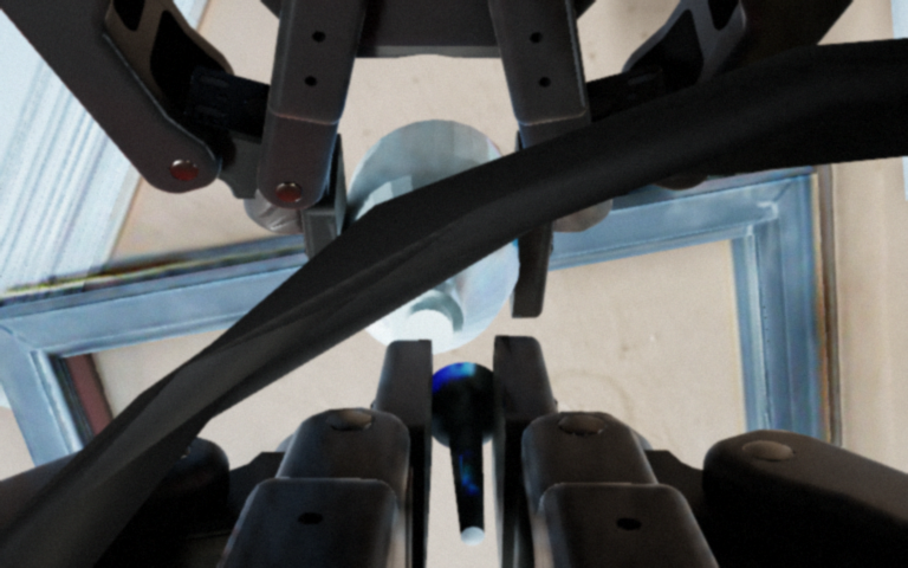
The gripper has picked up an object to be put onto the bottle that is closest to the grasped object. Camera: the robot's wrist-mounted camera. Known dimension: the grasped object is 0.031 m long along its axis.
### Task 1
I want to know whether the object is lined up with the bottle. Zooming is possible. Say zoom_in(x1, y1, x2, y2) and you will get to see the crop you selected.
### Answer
zoom_in(240, 198, 610, 568)
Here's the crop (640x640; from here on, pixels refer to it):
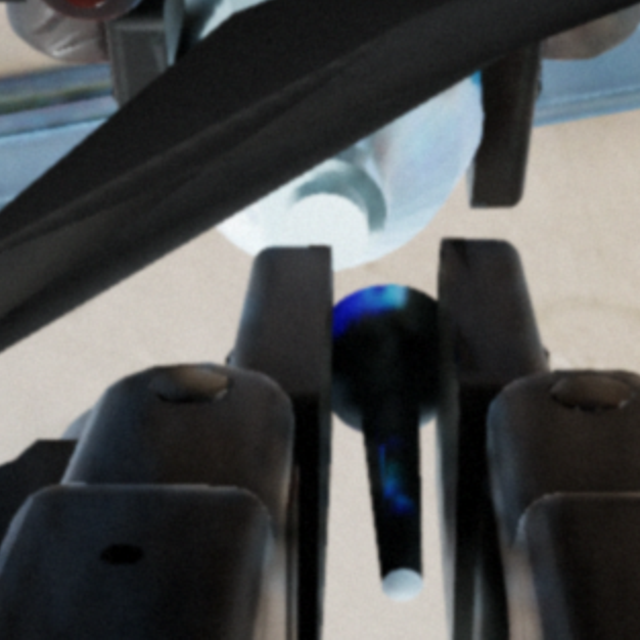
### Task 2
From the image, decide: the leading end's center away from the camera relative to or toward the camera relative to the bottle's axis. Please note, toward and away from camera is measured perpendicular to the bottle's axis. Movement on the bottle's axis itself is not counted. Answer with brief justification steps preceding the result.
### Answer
Leading end at (385, 347), bottle at (324, 233)
Gap along the axis ≈ 27.2 mm
Pushed straight on, it lands at (376, 215)
Its miss has a component of 16.5 px toward the camera
Scale that way ≈ 8.91 px/mm
Offset = 16.5 / 8.91 = 1.9 mm
Answer: toward
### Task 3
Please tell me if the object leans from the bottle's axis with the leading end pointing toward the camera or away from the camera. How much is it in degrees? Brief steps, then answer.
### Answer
If it were straight, the object would be seen about 29° from end-on
It's seen about 34° from end-on
Its back end leans 34 - 29 = 5° away from the camera, so its leading end points toward the camera
Answer: toward, 5°
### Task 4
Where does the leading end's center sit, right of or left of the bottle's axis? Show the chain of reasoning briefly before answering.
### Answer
Leading end at (385, 347), bottle at (324, 233)
Gap along the axis ≈ 27.2 mm
Pushed straight on, it lands at (376, 215)
Its miss has a component of 53.0 px right
Scale that way ≈ 9.86 px/mm
Offset = 53.0 / 9.86 = 5.4 mm
Answer: right
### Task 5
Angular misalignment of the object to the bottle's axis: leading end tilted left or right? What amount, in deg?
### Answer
left, 1°
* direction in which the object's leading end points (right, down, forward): [-0.04, -0.47, 0.88]
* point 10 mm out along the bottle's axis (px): (324, 278)
